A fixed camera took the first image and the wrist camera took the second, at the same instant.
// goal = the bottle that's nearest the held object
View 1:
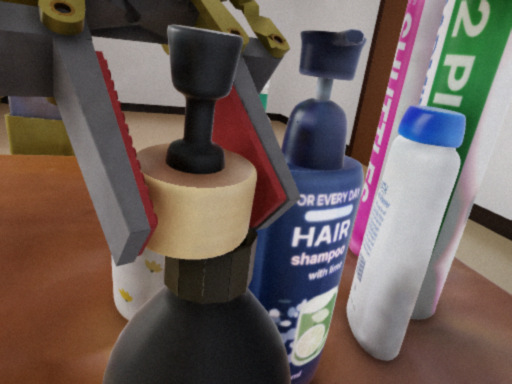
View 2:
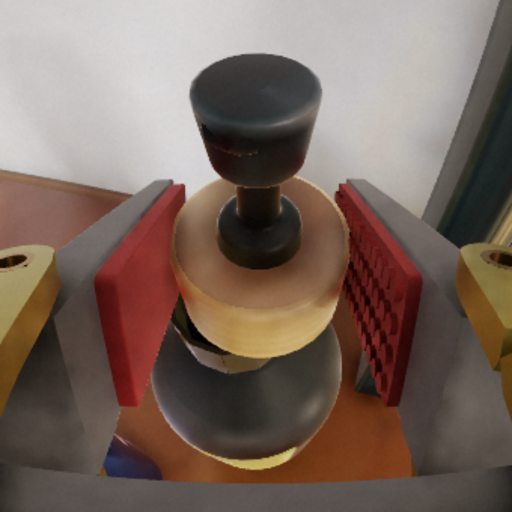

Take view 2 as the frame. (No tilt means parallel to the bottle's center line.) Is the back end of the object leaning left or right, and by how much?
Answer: Right, 1.6°
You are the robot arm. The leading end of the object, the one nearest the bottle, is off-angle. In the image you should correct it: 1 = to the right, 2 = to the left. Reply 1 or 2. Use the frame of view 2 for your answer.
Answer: 1
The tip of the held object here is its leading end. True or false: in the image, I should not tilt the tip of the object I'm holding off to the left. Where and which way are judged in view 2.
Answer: True
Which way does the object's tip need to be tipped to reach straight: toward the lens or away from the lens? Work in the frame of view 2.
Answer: Away from the lens, by 4.9°.
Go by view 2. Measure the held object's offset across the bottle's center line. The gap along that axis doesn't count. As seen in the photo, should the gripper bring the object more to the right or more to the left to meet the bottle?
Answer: It should bring it more to the left.
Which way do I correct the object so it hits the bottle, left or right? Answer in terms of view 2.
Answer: left
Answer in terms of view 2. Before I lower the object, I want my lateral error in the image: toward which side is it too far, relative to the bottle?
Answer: The right.
